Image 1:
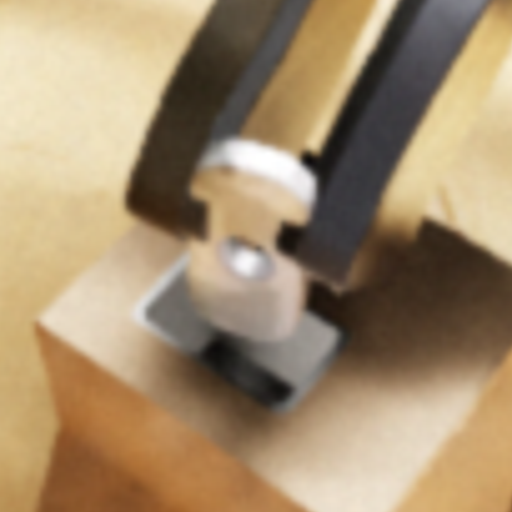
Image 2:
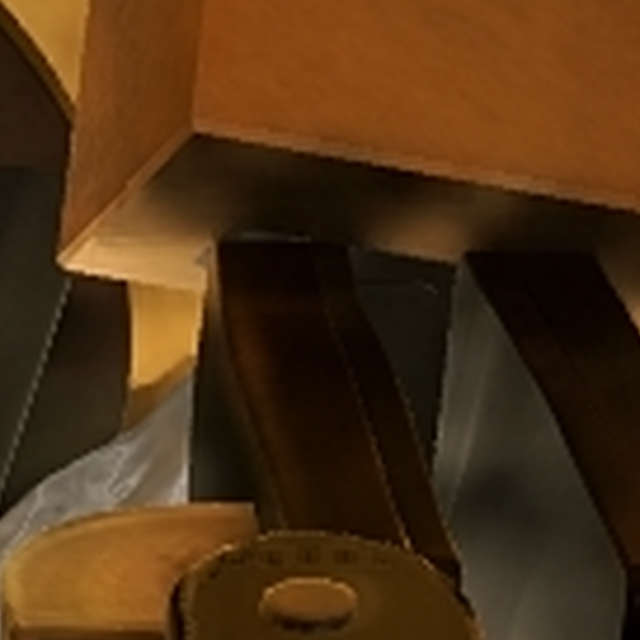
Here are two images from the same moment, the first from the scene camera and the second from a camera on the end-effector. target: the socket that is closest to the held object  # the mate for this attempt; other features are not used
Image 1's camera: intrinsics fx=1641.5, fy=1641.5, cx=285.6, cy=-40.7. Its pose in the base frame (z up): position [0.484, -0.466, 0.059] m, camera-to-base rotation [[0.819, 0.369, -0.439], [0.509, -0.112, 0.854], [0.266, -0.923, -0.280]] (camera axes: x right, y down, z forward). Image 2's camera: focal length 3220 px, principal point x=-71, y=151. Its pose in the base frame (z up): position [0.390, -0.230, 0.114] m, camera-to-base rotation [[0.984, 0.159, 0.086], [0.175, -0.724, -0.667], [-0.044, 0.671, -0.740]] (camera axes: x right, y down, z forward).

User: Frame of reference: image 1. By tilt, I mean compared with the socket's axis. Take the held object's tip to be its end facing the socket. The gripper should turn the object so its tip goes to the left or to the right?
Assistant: So the tip goes to the right.
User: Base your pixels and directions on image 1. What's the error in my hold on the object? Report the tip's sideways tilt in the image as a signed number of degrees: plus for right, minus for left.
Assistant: -5.5°
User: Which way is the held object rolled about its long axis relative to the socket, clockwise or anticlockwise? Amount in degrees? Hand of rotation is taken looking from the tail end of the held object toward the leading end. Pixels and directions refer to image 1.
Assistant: 19.2° anticlockwise
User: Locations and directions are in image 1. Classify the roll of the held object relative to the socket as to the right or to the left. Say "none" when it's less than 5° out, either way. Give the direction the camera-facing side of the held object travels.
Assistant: Right
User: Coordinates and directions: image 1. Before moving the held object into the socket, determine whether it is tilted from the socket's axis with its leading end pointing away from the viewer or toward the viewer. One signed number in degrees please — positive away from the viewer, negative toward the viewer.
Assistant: 3.4
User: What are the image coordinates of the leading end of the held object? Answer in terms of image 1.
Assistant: x=244, y=322
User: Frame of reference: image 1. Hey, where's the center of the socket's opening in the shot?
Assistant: x=240, y=324
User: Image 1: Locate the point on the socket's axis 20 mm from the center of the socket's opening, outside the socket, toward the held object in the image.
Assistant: x=224, y=180
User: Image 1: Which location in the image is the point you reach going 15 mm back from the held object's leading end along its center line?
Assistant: x=252, y=224
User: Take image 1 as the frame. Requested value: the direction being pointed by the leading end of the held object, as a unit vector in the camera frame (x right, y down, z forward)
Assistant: [-0.06, 0.69, 0.72]
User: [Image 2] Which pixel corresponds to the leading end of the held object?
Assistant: x=374, y=283
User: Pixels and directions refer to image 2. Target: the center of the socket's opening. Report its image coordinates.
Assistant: x=366, y=272
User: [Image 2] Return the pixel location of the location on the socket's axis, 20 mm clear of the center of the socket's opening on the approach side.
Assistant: x=332, y=638
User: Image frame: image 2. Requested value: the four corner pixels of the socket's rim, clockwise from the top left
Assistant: x=204, y=266, x=249, y=228, x=535, y=278, x=477, y=314
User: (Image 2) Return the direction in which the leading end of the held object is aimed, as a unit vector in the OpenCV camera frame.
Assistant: [0.02, -0.96, 0.28]
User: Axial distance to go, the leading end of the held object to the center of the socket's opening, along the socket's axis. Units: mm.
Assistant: 0.5 mm
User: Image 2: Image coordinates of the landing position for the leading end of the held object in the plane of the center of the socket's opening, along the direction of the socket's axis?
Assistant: x=375, y=273
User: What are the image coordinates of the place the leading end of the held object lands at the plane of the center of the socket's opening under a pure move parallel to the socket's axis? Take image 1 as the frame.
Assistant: x=245, y=325
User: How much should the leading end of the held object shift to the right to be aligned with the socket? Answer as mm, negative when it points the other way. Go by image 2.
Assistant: -0.5
